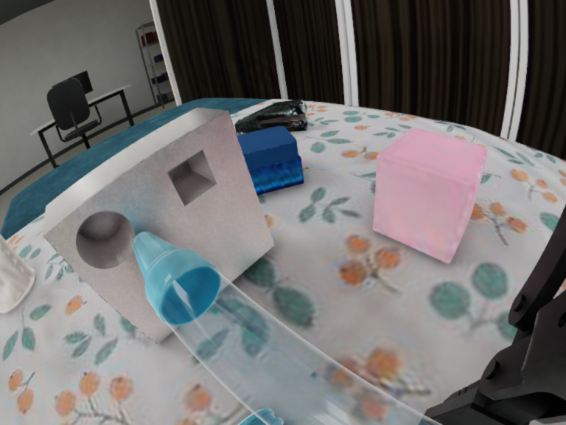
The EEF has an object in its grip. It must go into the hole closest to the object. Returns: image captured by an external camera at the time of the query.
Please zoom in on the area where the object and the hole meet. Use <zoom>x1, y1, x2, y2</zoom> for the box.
<zoom>70, 150, 320, 400</zoom>
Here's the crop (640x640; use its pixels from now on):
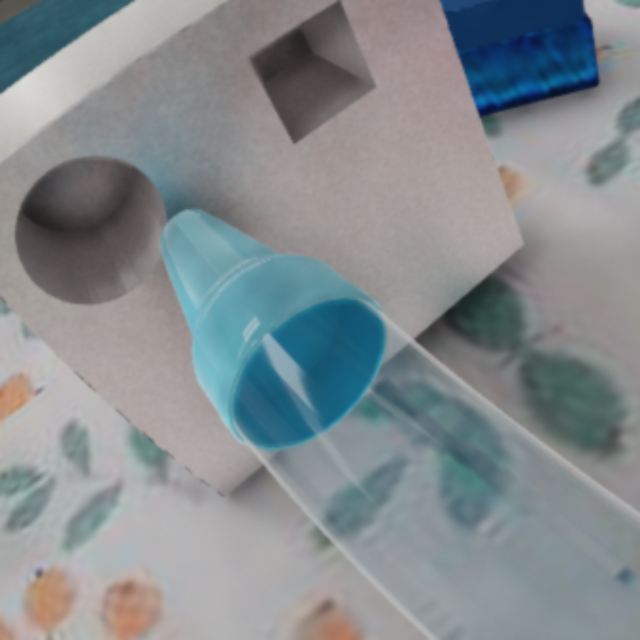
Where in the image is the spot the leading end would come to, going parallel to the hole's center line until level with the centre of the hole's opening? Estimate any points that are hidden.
x=180, y=227
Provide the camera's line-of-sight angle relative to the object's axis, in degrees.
40
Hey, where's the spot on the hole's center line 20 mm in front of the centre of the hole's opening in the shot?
x=112, y=285
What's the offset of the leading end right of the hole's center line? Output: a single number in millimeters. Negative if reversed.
16.8
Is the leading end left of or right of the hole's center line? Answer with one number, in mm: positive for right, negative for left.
16.8
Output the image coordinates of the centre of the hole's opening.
x=92, y=233
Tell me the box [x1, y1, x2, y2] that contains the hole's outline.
[15, 156, 167, 304]
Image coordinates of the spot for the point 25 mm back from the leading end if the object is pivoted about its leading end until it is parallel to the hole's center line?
x=229, y=299
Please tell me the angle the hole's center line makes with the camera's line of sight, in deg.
28
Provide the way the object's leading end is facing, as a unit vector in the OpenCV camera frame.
[-0.75, -0.41, 0.51]
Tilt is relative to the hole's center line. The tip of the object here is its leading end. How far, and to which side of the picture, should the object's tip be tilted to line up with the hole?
5° to the right
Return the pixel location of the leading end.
x=186, y=235
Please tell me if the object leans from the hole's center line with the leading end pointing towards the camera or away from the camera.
towards
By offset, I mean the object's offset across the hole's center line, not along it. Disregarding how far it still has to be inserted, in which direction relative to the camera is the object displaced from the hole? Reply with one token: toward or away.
away
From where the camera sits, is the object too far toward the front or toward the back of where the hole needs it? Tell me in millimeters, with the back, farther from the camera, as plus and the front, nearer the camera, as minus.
+8.2 mm
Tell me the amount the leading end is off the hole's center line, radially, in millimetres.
18.7
